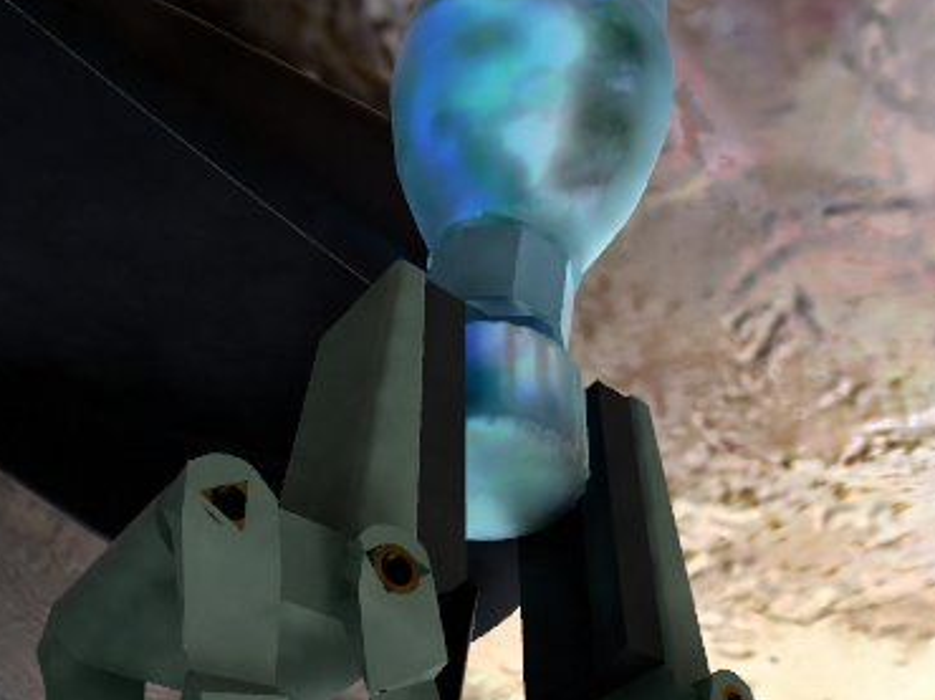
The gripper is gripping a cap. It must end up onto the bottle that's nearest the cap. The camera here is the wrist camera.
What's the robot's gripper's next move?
Swing the cap's rear end 7° to the left and 6° further from the camera, pivoting on its leading end. Shift the cap 4.3 mm further from the camera. Then slide it straight on.
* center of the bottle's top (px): (492, 343)
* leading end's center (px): (486, 389)
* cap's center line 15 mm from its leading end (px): (486, 461)
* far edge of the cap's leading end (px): (477, 450)
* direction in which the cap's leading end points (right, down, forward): [-0.04, -0.76, 0.64]
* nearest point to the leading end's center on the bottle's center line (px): (482, 404)
